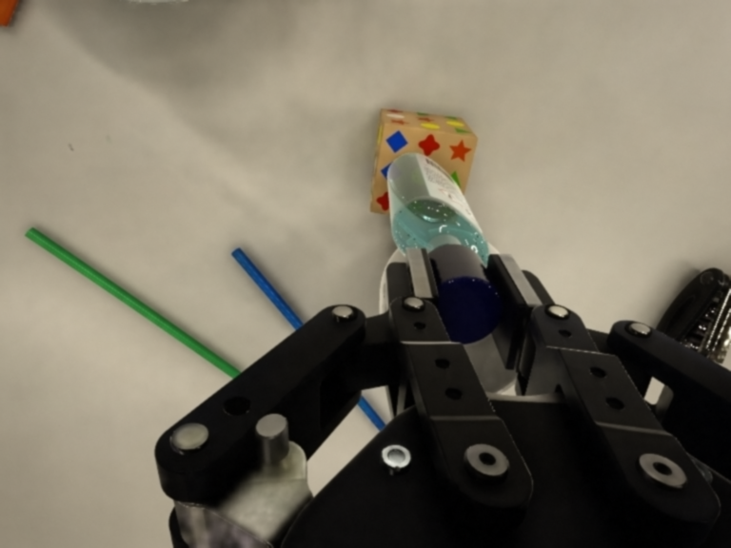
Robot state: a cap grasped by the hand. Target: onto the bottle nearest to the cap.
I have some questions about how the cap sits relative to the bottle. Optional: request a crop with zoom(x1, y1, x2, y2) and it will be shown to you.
zoom(360, 200, 530, 370)
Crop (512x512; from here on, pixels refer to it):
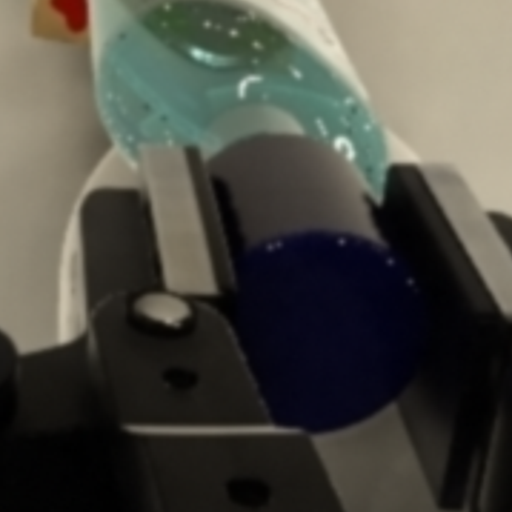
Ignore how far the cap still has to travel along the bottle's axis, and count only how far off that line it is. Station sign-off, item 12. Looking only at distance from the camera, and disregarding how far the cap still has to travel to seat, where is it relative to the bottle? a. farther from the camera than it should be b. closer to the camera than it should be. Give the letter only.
b
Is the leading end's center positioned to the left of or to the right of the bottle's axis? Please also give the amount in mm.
0.4 mm left
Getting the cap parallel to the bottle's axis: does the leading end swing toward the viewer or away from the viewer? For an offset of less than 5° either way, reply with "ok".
ok
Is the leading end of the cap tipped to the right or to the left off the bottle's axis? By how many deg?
0.7° left
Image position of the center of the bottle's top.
(253, 154)
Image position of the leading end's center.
(272, 224)
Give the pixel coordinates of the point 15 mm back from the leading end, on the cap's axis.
(293, 286)
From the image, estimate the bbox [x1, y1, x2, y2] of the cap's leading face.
[171, 132, 374, 311]
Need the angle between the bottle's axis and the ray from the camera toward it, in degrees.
25.7
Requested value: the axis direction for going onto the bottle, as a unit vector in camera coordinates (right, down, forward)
[0.01, -0.45, 0.89]
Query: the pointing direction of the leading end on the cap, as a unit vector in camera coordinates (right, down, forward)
[0.00, -0.45, 0.89]
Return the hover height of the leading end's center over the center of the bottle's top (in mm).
32.3
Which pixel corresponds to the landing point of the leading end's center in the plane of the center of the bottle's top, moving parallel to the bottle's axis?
(239, 118)
